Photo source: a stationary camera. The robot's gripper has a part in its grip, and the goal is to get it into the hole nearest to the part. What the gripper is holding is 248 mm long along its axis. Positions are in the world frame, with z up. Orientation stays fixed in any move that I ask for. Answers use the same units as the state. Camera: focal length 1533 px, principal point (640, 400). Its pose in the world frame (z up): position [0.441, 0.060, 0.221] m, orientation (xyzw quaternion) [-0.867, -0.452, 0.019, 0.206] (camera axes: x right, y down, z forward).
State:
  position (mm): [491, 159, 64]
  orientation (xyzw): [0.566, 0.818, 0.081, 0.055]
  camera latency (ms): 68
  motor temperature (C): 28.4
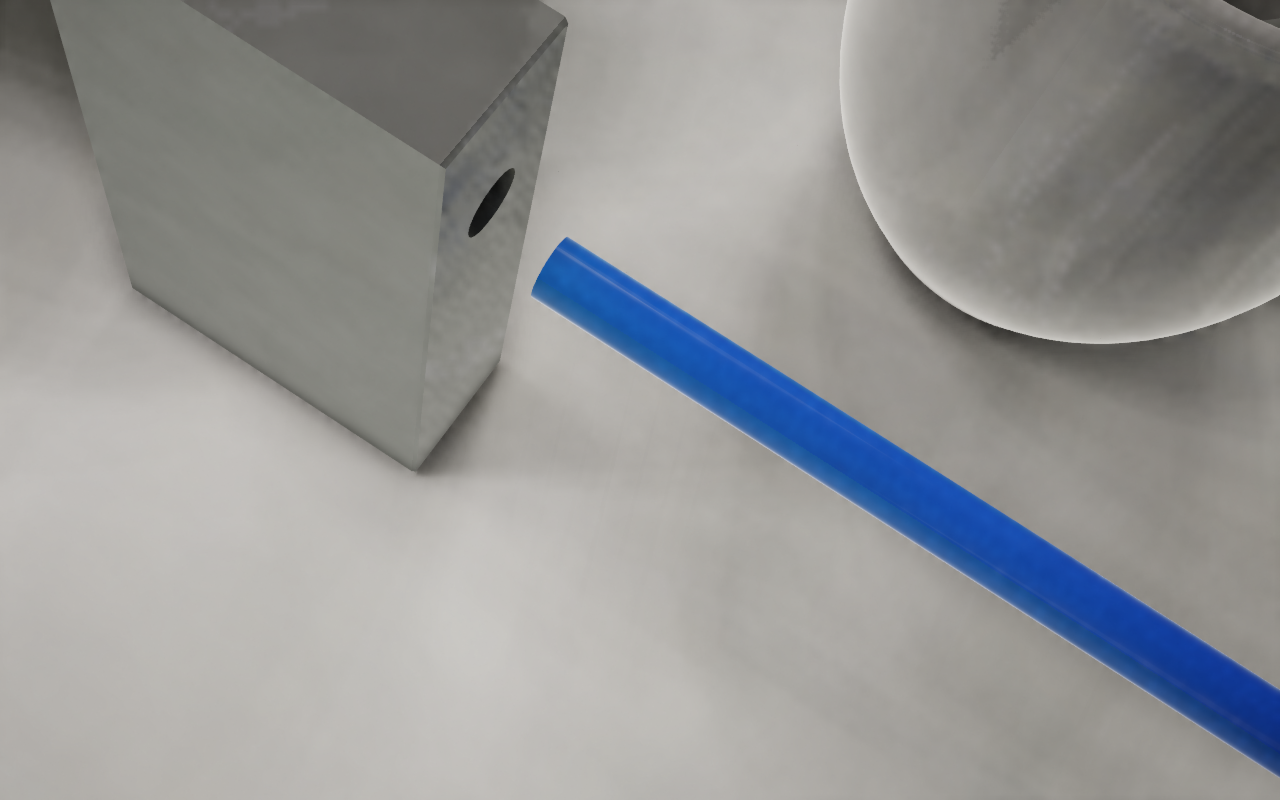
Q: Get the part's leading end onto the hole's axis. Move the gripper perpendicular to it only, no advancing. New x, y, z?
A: [490, 162, 62]

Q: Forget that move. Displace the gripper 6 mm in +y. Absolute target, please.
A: [491, 165, 64]

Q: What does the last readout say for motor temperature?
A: 28.4 C
